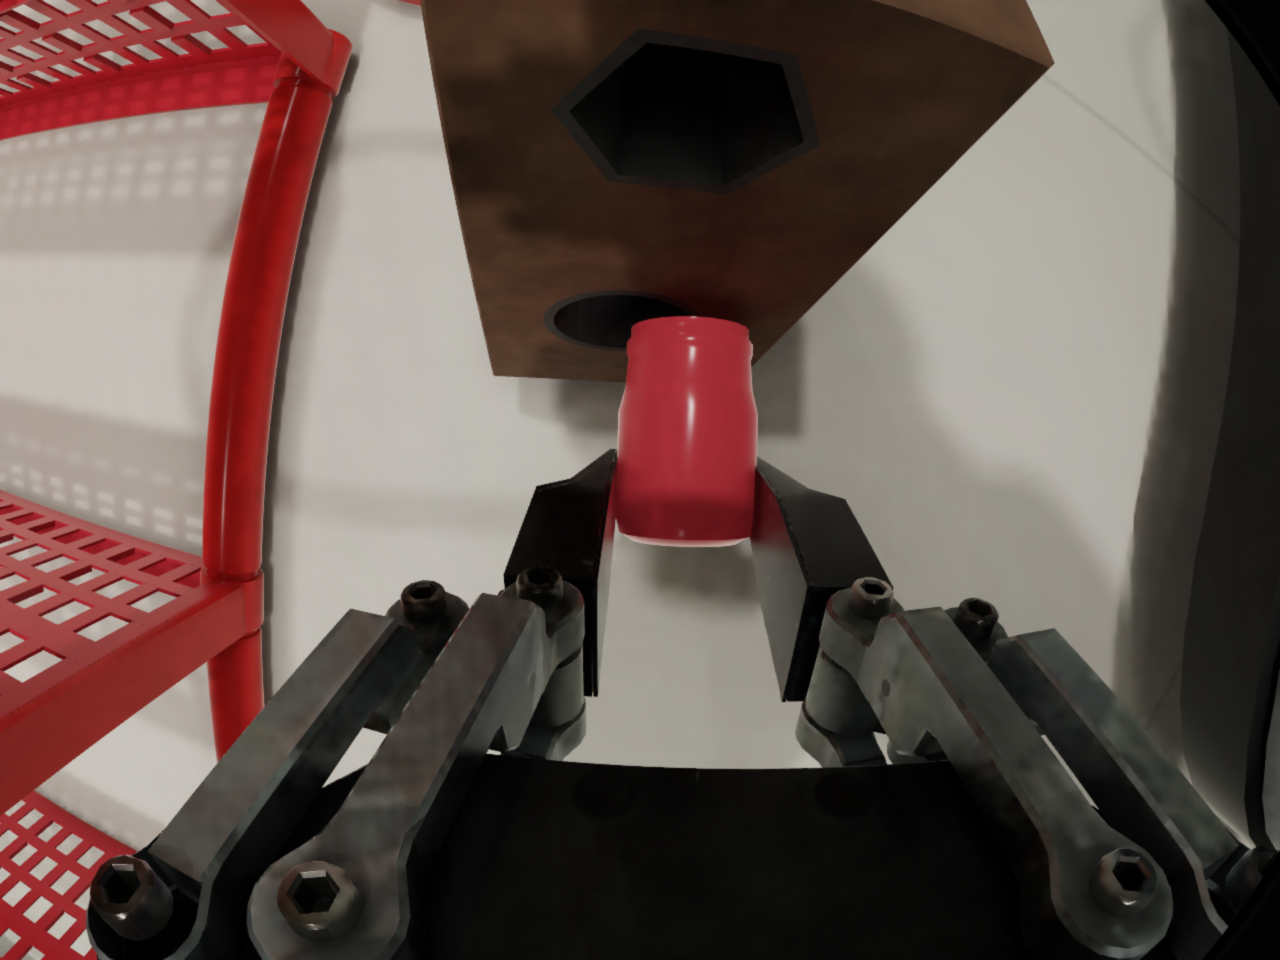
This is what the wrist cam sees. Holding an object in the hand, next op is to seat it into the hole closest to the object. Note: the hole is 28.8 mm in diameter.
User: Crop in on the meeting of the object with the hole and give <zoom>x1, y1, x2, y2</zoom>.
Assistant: <zoom>470, 200, 900, 630</zoom>
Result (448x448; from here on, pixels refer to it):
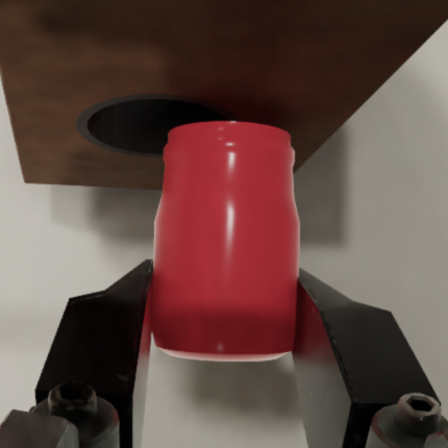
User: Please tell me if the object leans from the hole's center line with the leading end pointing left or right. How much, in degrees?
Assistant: Right, 1 degree
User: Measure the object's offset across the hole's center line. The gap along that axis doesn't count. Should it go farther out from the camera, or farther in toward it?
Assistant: Farther out from the camera, 5 mm.
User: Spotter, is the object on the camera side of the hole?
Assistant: Yes
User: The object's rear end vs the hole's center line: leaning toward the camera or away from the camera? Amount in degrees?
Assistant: Away, 9 degrees
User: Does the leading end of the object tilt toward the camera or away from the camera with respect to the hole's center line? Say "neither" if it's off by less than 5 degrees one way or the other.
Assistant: Toward
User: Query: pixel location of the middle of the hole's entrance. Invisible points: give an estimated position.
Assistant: [159, 129]
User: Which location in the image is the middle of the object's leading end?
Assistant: [229, 135]
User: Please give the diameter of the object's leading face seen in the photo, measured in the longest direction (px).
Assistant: 123 px
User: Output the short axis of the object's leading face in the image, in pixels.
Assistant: 27 px
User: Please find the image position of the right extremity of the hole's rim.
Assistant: [231, 130]
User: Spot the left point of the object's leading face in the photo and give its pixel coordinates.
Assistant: [168, 134]
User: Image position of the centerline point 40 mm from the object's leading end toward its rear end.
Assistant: [223, 344]
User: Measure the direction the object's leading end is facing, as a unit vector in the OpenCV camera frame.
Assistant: [0.03, -1.00, -0.01]
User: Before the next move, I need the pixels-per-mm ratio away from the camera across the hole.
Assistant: 1.9
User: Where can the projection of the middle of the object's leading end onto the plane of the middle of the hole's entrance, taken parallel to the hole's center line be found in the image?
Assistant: [229, 120]
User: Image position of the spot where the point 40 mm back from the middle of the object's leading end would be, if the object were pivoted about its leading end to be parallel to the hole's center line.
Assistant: [228, 345]
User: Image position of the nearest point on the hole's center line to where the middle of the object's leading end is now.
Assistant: [158, 144]
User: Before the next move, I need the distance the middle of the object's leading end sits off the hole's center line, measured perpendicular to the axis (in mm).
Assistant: 15 mm
